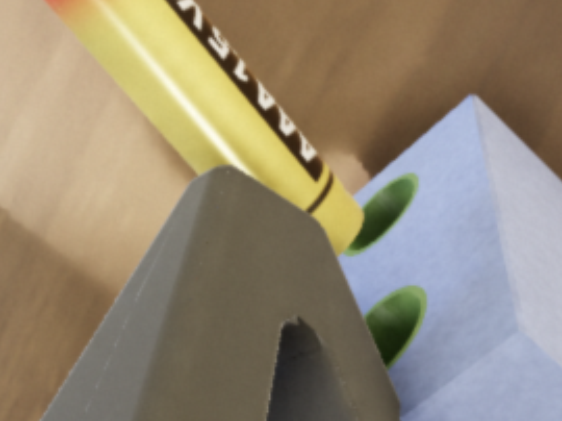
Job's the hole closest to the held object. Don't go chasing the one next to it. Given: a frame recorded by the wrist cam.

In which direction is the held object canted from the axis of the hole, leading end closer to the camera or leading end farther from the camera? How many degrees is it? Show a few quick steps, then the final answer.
If it were straight, the held object would be seen about 71° from end-on
It's seen about 64° from end-on
Its back end leans 71 - 64 = 7° closer to the camera, so its leading end points farther from the camera
=> farther, 7°

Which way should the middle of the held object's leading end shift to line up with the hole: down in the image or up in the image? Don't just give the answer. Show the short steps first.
Leading end at (329, 247), hole at (378, 337)
Gap along the axis ≈ 8.3 mm
Pushed straight in, it lands at (385, 297)
Its miss has a component of 35.3 px up in the image
Scale that way ≈ 9.76 px/mm
Offset = 35.3 / 9.76 = 3.6 mm
=> down

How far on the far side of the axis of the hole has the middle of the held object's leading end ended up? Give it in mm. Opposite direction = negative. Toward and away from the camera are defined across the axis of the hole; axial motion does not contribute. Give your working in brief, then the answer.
Leading end at (329, 247), hole at (378, 337)
Gap along the axis ≈ 8.3 mm
Pushed straight in, it lands at (385, 297)
Its miss has a component of 21.3 px farther from the camera
Scale that way ≈ 3.95 px/mm
Offset = 21.3 / 3.95 = 5.4 mm
=> 5.4

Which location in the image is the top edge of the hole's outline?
(416, 294)

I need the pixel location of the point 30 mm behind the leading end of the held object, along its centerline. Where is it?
(139, 23)

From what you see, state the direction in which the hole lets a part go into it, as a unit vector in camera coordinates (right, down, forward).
[0.71, 0.65, 0.27]

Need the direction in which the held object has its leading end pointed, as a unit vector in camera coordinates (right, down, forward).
[0.59, 0.71, 0.39]

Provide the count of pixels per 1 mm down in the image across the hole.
10.0

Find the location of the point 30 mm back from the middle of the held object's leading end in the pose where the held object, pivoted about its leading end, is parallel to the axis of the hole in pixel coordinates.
(105, 49)

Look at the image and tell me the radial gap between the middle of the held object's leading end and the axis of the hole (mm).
6.5 mm
